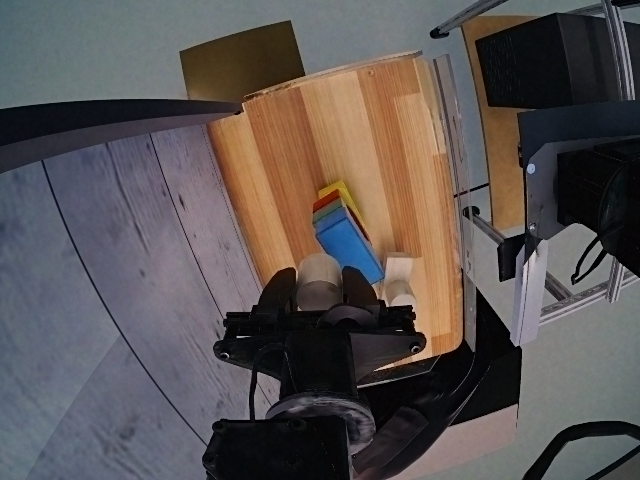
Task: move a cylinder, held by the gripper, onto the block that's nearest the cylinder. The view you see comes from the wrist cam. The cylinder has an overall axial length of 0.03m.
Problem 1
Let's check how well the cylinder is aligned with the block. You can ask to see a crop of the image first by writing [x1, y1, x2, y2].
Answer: [210, 170, 440, 400]
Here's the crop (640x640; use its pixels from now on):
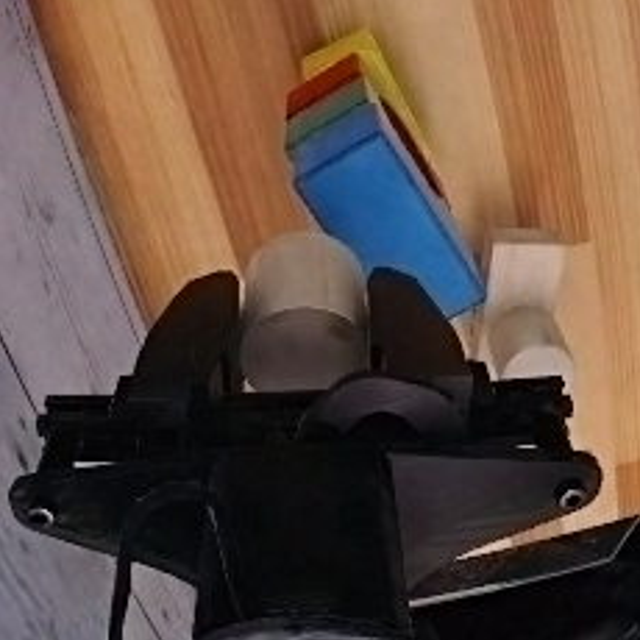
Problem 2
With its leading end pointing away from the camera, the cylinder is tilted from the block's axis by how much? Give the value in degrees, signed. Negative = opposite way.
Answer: -6
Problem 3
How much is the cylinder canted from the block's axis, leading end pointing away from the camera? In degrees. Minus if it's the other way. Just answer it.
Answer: -6
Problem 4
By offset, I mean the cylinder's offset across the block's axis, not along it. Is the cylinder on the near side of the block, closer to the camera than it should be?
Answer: Yes
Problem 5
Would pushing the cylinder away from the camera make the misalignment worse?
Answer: No
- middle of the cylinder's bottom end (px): (304, 280)
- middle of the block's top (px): (393, 245)
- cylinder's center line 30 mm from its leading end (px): (304, 359)
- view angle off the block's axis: 27°
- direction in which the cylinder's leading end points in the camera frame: [0.00, -0.48, 0.88]
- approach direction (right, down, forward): [0.01, -0.39, 0.92]
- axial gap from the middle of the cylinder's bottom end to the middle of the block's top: 28.4 mm
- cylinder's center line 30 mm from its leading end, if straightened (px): (303, 347)
